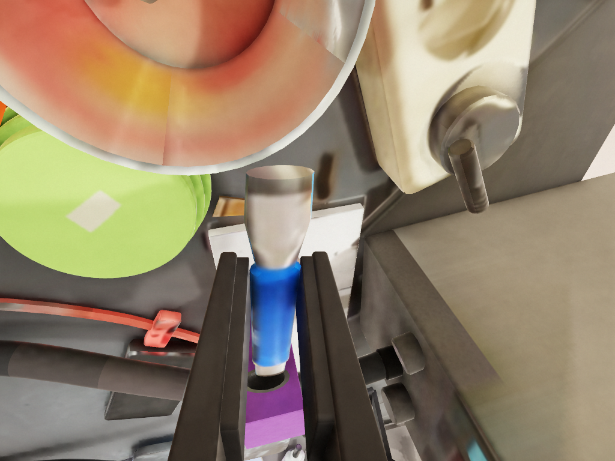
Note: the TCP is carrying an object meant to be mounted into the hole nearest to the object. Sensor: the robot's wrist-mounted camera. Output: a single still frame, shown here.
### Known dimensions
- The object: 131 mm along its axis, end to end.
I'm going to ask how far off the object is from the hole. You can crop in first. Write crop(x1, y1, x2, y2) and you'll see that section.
crop(220, 290, 370, 440)
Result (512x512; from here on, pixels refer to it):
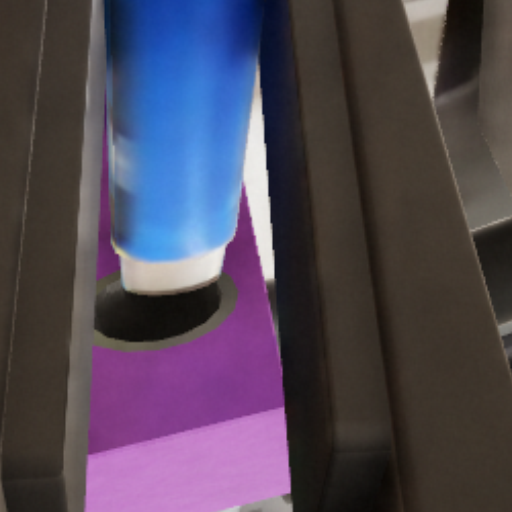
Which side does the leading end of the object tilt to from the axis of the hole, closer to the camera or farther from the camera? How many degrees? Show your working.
If it were straight, the object would be seen about 27° from end-on
It's seen about 14° from end-on
Its back end leans 27 - 14 = 13° closer to the camera, so its leading end points farther from the camera
=> Farther, 13°
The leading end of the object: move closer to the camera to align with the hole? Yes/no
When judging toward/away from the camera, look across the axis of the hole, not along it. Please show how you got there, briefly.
Leading end at (171, 278), hole at (154, 304)
Gap along the axis ≈ 2.3 mm
Pushed straight in, it lands at (173, 286)
Its miss has a component of 11.2 px farther from the camera
Scale that way ≈ 6.73 px/mm
Offset = 11.2 / 6.73 = 1.7 mm
=> Yes
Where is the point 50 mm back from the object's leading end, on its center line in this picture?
(179, 154)
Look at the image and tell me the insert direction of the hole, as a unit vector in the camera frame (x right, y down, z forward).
[0.03, 0.75, 0.66]
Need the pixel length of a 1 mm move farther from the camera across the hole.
6.8
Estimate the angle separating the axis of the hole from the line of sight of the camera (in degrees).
26°
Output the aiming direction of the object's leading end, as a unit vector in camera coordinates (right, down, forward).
[-0.10, 0.60, 0.79]
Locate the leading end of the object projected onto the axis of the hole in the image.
(153, 296)
